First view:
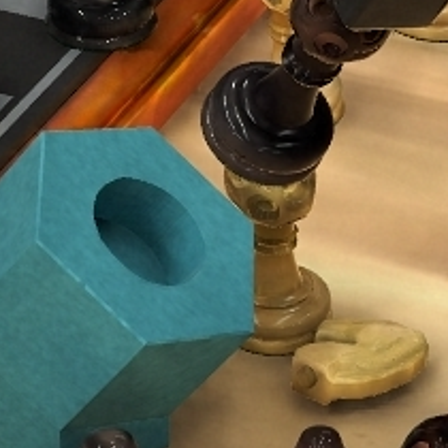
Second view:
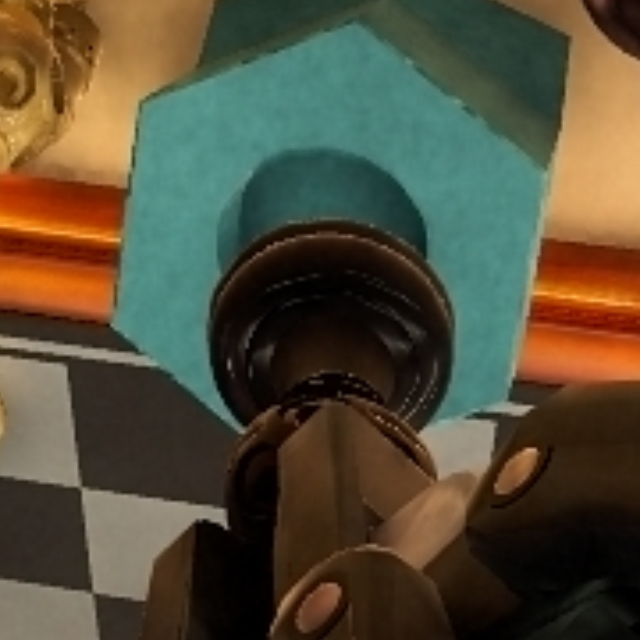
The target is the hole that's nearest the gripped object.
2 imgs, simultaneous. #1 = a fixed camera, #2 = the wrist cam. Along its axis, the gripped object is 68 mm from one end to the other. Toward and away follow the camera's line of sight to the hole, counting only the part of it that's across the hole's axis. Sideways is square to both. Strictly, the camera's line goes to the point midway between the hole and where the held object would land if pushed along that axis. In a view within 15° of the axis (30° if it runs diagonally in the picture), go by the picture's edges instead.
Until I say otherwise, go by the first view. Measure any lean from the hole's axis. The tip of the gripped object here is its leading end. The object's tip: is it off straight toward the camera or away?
Away, by 10°.
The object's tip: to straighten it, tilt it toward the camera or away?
Toward, by 10°.
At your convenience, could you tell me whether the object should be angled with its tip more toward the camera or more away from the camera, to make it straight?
Toward
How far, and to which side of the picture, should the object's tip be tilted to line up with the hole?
7° to the left
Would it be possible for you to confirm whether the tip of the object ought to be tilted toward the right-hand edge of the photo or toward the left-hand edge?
It ought to be tilted toward the left-hand edge.
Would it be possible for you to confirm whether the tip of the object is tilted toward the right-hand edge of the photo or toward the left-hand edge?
It is tilted toward the right-hand edge.
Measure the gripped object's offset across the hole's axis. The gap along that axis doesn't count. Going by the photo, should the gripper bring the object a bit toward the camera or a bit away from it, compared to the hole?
A bit away from the camera, 8.7 mm.
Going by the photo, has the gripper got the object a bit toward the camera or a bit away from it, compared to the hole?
A bit toward the camera, 8.7 mm.
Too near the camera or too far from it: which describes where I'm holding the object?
Too near the camera.
